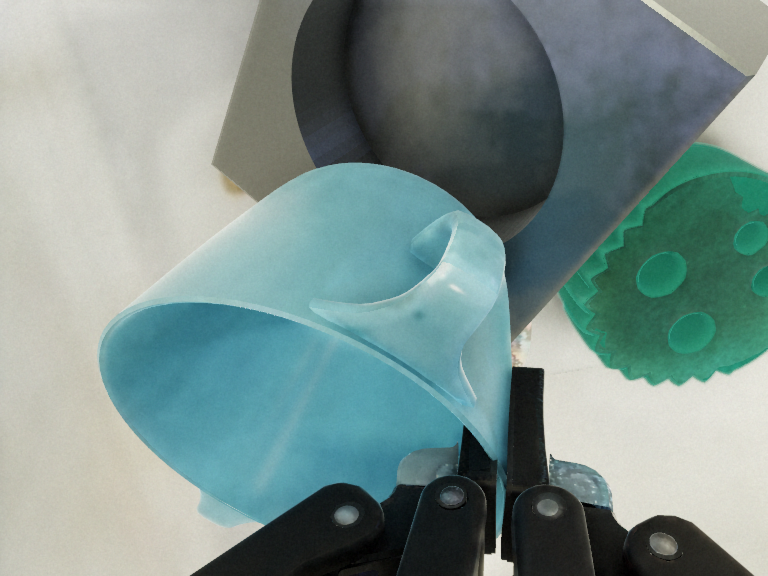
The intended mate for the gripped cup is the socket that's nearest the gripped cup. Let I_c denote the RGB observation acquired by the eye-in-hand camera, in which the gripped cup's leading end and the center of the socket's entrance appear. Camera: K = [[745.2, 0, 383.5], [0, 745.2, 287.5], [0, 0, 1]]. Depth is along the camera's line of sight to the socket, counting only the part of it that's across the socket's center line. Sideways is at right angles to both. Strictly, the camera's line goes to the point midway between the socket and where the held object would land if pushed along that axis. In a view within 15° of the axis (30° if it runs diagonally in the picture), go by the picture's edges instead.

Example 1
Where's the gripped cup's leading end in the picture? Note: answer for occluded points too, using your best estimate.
(388, 256)
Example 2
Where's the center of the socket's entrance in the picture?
(415, 118)
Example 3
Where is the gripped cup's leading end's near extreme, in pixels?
(466, 202)
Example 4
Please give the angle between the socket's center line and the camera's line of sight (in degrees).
36.2
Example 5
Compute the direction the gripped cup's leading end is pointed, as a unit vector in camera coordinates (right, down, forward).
[0.33, -0.70, 0.64]
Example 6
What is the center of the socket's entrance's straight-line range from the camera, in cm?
20.2 cm
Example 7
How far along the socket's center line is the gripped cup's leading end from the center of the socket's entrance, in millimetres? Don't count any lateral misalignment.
14.1 mm
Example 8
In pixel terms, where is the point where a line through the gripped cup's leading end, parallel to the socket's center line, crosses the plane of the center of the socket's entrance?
(414, 233)
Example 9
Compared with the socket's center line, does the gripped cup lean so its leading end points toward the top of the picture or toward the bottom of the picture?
Up
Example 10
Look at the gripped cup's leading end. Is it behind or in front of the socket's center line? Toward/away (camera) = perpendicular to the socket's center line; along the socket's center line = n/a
Behind
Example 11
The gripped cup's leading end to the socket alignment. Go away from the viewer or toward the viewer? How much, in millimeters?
25.3 mm toward
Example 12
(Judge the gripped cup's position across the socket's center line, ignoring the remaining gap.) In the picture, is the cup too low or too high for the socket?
It's too low in the picture.
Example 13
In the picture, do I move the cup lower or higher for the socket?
Move it higher in the picture.
